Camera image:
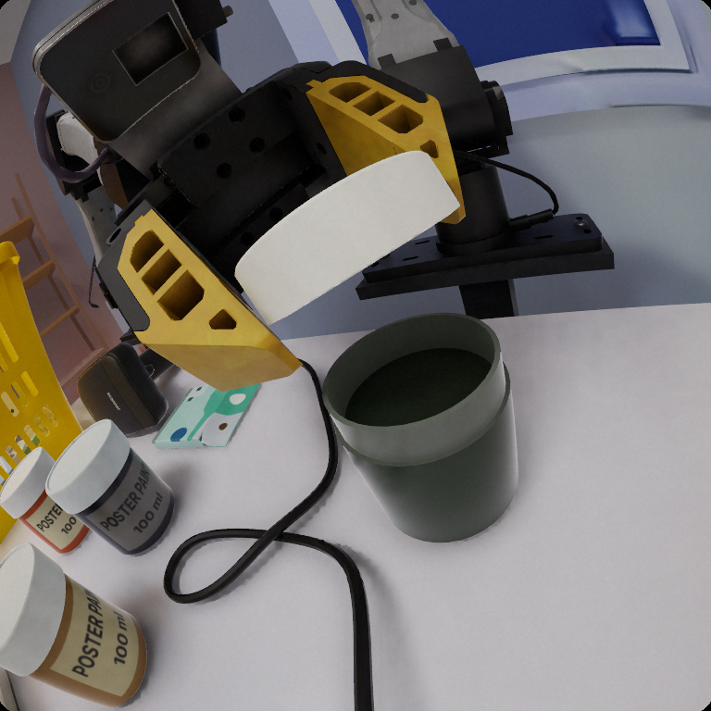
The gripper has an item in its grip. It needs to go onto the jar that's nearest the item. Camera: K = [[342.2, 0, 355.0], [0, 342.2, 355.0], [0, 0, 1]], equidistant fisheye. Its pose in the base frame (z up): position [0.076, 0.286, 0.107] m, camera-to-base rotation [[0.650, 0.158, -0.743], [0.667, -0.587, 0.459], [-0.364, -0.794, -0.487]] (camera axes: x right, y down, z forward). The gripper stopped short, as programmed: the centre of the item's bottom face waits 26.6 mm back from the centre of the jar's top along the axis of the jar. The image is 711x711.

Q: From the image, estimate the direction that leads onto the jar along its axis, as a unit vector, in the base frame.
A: [0.00, 0.00, -1.00]

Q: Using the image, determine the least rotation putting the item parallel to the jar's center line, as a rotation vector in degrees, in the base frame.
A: [0, 17, 0]

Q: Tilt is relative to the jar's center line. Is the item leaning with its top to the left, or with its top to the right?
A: Top to the left

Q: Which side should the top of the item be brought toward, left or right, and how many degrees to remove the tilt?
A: Right, 10.7°

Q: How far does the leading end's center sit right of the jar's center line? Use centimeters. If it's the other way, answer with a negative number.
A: -0.2

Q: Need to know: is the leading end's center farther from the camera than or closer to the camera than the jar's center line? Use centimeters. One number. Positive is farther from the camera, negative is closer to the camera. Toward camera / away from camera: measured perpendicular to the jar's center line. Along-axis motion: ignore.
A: 0.7

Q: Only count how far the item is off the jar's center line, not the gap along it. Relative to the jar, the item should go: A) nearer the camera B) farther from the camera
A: A

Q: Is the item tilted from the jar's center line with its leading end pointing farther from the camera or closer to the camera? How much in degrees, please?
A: 13.3 degrees closer

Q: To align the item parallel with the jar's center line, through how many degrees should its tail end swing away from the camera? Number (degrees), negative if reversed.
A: -13.3

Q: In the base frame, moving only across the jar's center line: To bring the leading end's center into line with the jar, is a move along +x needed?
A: Yes

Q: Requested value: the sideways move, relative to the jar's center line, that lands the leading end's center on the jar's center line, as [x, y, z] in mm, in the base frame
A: [6.1, -3.0, 0.0]

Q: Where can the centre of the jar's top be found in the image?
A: [407, 361]

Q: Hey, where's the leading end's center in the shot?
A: [362, 263]

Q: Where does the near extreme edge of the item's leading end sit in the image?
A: [357, 273]

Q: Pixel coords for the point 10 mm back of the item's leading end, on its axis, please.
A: [340, 229]

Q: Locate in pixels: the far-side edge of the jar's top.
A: [392, 322]

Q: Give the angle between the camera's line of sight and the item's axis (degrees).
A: 88.0

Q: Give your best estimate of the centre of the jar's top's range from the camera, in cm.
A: 8.9 cm

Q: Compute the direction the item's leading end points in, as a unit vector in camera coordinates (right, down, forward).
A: [0.54, 0.81, 0.25]

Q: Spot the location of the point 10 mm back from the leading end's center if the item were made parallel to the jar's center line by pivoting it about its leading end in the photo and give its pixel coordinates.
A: [347, 226]

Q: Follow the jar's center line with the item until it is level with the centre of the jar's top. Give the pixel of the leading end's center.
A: [397, 351]

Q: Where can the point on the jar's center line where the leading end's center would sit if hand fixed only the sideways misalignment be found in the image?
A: [372, 268]
